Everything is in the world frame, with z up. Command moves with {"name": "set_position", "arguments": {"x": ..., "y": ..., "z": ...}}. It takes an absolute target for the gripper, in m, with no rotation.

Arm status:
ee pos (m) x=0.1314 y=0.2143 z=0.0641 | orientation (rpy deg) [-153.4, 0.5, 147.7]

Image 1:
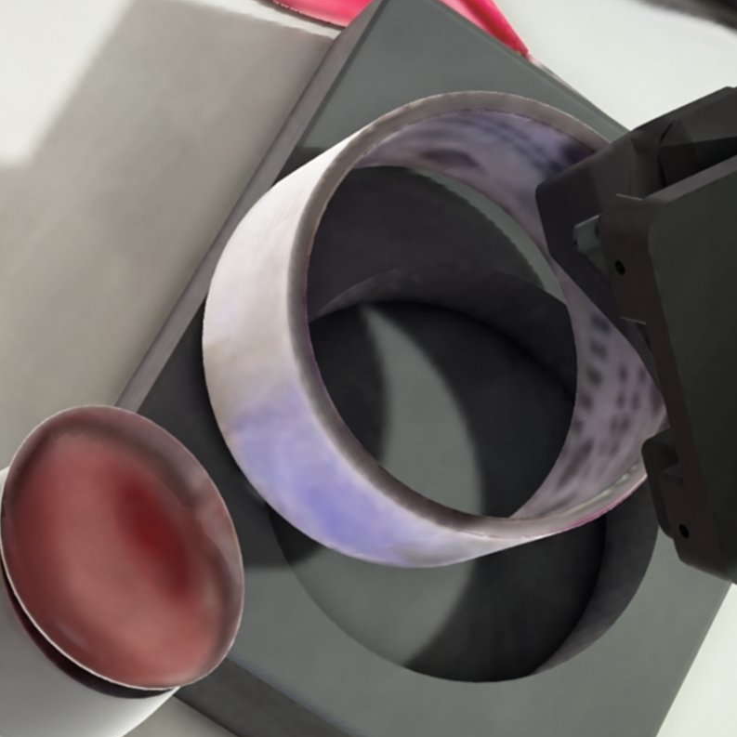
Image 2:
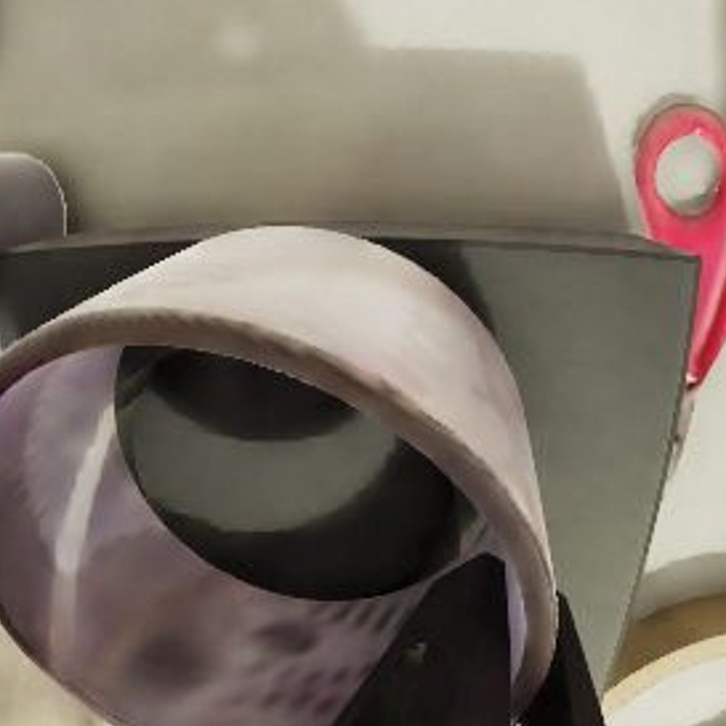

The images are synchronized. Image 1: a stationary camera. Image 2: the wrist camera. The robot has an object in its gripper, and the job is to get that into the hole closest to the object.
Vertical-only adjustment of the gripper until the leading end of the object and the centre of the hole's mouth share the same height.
{"name": "set_position", "arguments": {"x": 0.1314, "y": 0.2143, "z": 0.0596}}

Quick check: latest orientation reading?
[-153.4, 0.5, 147.7]
